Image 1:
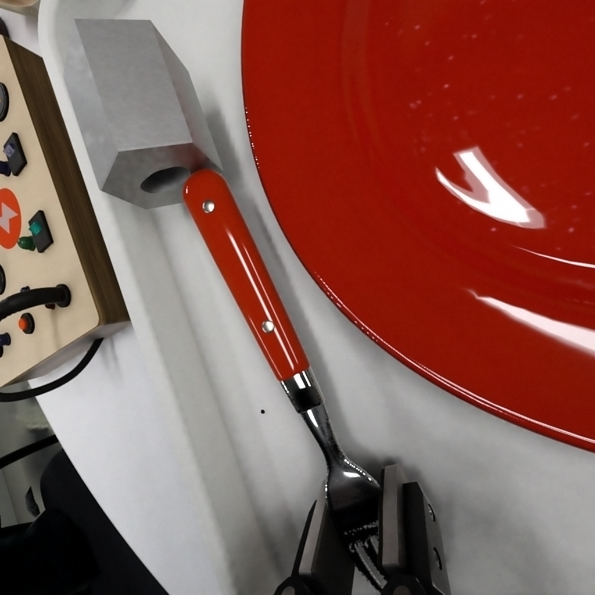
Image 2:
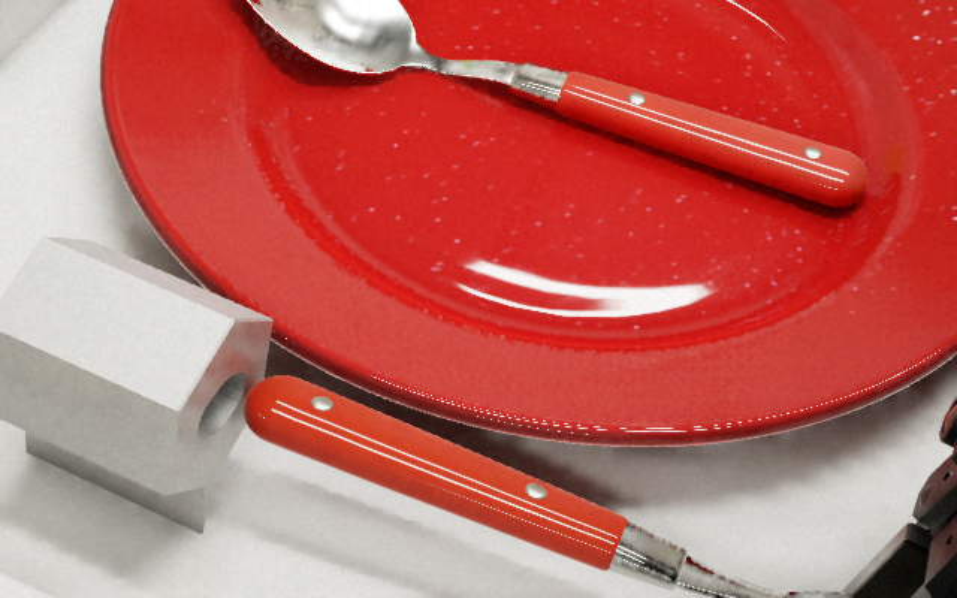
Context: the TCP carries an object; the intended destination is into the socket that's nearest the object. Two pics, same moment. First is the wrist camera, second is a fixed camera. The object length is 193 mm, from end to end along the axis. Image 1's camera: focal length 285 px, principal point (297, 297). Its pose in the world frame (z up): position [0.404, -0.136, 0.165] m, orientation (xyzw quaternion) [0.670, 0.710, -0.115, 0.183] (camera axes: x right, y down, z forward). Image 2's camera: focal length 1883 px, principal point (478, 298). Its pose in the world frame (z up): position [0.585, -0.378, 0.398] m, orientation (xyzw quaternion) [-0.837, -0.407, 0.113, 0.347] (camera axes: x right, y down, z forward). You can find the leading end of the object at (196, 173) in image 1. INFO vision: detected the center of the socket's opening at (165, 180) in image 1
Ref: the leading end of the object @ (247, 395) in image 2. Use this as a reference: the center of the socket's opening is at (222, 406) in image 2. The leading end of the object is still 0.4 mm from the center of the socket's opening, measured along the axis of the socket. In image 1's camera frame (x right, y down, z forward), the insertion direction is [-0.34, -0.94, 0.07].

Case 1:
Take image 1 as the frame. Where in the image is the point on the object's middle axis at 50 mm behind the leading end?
(251, 286)
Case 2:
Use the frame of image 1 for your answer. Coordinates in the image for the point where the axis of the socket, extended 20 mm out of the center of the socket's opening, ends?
(181, 227)
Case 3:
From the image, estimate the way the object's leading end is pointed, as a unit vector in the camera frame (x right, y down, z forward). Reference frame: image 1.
[-0.44, -0.90, 0.05]
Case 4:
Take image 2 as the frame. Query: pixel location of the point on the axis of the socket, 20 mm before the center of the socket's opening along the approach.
(303, 442)
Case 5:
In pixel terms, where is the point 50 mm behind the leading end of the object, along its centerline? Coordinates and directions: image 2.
(456, 479)
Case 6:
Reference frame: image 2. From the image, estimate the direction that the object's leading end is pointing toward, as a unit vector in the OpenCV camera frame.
[-0.93, -0.36, 0.12]
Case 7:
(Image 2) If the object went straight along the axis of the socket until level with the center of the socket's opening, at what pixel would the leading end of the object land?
(245, 394)
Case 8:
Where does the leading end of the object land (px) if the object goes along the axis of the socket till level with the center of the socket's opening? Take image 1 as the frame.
(196, 172)
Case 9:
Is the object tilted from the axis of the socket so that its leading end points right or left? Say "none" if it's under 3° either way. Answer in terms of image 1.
Left
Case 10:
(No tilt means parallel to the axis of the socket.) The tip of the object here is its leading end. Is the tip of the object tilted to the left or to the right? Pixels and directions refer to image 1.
The tip is tilted to the left.
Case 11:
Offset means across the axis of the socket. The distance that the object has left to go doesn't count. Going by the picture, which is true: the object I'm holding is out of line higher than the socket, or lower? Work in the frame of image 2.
higher
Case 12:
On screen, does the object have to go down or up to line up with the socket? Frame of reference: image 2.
Down
